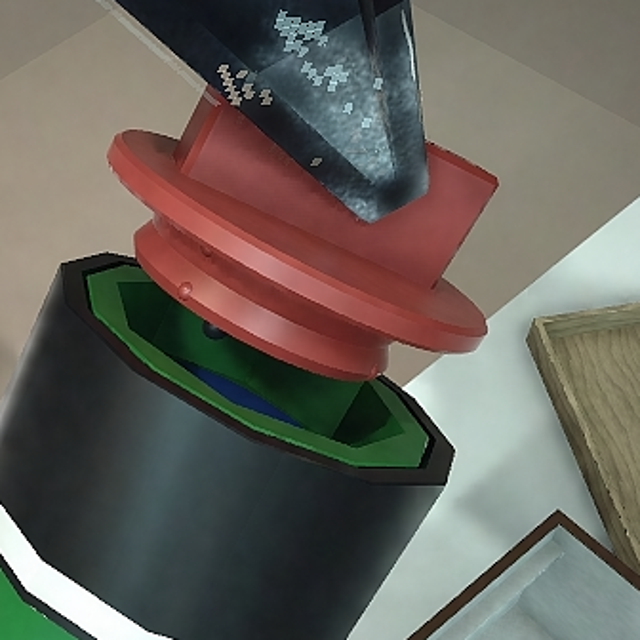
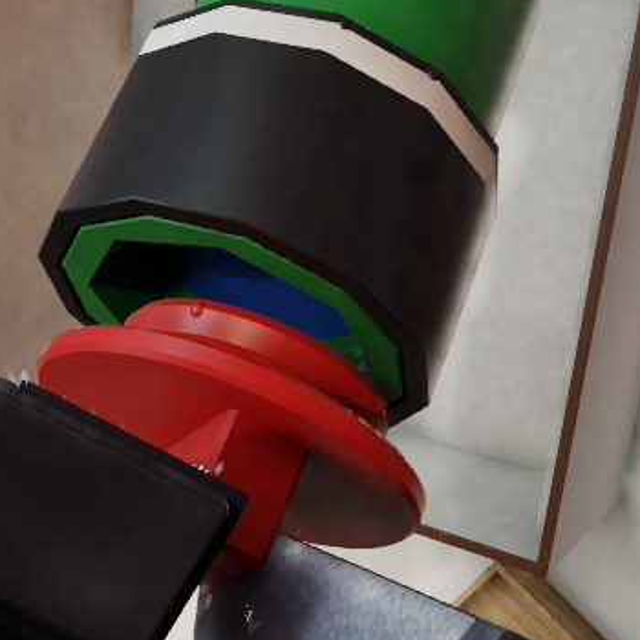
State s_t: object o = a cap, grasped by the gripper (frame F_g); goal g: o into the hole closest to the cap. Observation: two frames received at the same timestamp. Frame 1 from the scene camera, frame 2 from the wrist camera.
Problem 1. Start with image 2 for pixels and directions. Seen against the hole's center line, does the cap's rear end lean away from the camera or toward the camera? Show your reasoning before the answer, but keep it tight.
Leading end at (257, 373)
10 mm back along its center line: (231, 433)
If it were straight, that would be at (232, 433)
The difference has a component of 0.7 px away from the camera
At about 2.51 px/mm, that's 0.7 / 2.51 = 0.3 mm
Its rear end leans asin(0.3 / 10) = 2° that way, so its leading end points toward the camera
Answer: Away

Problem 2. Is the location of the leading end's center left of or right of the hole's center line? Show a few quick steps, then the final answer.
Leading end at (257, 373), hole at (228, 330)
Gap along the axis ≈ 4.8 mm
Pushed straight in, it lands at (268, 345)
Its miss has a component of 43.2 px right
Scale that way ≈ 6.81 px/mm
Offset = 43.2 / 6.81 = 6.3 mm
Answer: Right

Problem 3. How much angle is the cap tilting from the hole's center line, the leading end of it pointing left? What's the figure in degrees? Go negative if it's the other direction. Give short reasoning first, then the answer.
Leading end at (257, 373)
10 mm back along its center line: (231, 433)
If it were straight, that would be at (232, 433)
The difference has a component of 0.4 px left
At about 7.05 px/mm, that's 0.4 / 7.05 = 0.1 mm
Its rear end leans asin(0.1 / 10) = 1° that way, so its leading end points right
Answer: -1

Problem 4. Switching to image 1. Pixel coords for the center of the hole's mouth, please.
(258, 355)

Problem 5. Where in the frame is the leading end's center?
(254, 306)

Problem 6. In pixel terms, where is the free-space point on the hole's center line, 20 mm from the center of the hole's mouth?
(326, 230)

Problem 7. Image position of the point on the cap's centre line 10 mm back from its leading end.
(288, 246)

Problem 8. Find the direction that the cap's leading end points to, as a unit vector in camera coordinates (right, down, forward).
[-0.42, 0.84, 0.35]

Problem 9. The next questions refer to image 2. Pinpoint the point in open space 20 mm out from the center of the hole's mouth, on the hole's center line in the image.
(177, 448)

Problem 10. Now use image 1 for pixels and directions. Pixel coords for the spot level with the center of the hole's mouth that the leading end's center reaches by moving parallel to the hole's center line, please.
(240, 334)

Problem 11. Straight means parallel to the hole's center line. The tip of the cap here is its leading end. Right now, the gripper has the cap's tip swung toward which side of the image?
Left

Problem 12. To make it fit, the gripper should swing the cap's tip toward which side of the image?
Right
